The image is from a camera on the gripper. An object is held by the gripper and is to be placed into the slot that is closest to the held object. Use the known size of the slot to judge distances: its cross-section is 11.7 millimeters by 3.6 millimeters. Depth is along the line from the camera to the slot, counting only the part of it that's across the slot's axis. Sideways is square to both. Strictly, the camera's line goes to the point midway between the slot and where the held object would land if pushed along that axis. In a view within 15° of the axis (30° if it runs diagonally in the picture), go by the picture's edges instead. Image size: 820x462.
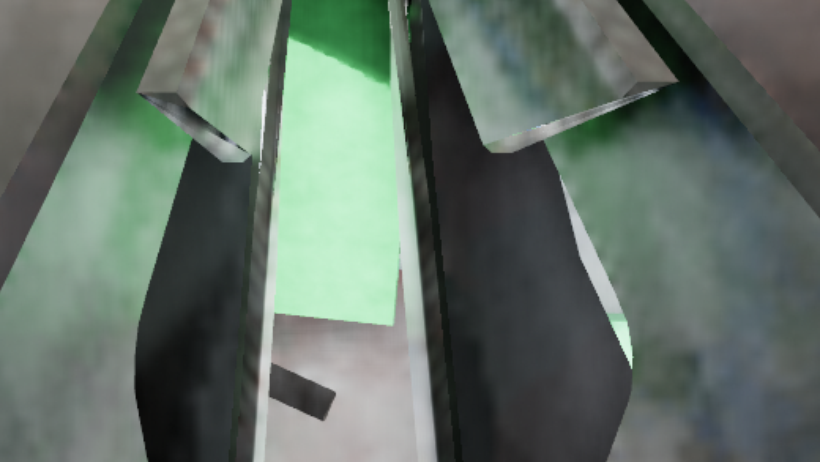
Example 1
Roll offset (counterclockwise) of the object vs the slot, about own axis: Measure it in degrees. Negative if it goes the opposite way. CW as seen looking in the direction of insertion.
13.3
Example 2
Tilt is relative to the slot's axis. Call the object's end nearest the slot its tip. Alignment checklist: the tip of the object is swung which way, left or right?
right
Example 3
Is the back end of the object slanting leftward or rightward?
It slants leftward.
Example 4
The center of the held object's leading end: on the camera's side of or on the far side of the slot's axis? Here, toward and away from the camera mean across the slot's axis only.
Far side
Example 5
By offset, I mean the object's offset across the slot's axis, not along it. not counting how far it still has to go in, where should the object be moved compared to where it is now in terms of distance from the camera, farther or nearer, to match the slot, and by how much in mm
nearer, 3.3 mm
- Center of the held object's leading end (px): [334, 307]
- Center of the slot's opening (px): [273, 381]
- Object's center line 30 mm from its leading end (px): [341, 51]
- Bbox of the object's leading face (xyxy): [272, 289, 396, 326]
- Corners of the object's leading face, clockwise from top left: [276, 289], [396, 300], [394, 326], [272, 315]
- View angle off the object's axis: 38.7 degrees
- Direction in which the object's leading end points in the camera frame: [0.04, 0.73, 0.69]
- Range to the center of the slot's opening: 11.8 cm
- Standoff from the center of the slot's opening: 9.6 mm
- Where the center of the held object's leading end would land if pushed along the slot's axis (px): [310, 365]
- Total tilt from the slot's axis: 13.1 degrees
